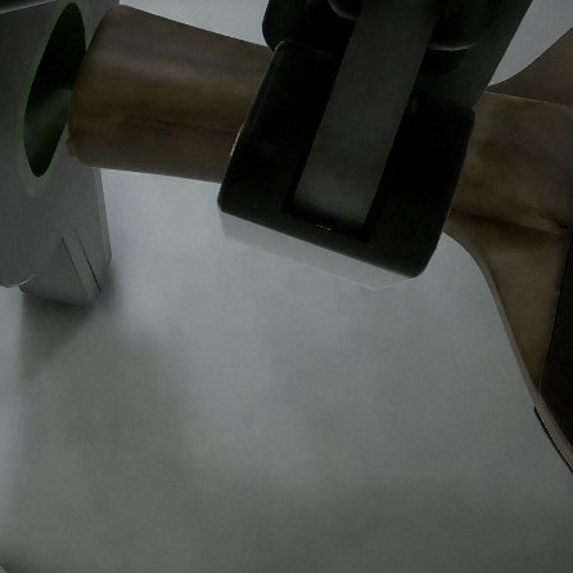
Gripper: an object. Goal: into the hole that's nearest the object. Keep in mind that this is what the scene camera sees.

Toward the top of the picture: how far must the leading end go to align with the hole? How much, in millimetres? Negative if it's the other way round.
-3.1
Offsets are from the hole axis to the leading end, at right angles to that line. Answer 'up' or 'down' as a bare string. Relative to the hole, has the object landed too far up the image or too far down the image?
up
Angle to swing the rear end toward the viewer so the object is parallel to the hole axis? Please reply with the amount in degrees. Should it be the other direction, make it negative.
-2
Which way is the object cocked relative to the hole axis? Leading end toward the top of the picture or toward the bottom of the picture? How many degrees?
1° down
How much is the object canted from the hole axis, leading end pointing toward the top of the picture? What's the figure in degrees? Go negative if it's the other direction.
-1
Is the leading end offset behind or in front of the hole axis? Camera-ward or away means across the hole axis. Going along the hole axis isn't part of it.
Behind
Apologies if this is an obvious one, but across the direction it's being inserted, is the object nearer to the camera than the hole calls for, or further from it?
further
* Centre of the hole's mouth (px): (56, 90)
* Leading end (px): (93, 83)
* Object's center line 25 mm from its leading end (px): (209, 106)
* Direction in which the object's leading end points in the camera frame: [-0.96, -0.22, 0.16]
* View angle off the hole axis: 73°
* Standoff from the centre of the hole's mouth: 6.3 mm
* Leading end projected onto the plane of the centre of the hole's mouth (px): (65, 77)
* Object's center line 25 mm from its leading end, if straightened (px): (209, 108)
